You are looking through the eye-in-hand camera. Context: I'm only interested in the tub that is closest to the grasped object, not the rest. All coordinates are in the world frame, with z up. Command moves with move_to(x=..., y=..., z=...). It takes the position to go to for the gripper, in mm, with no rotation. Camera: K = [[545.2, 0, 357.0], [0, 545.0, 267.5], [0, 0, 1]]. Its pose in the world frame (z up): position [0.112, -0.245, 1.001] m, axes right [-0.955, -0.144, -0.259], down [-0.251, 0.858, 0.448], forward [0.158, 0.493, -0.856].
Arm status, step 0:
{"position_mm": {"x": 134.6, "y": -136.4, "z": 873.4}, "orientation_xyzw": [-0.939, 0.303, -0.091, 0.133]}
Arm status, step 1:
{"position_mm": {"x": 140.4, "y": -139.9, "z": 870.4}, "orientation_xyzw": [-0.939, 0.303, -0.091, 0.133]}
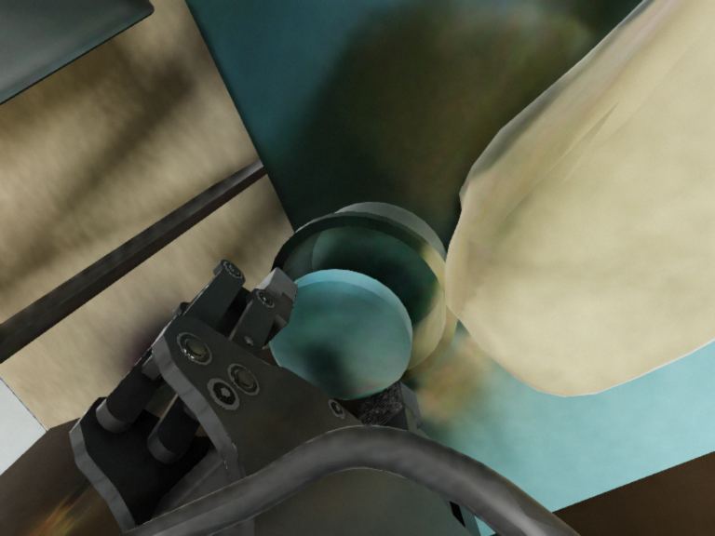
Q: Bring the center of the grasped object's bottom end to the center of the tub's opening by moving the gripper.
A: move_to(x=141.3, y=-130.0, z=841.9)
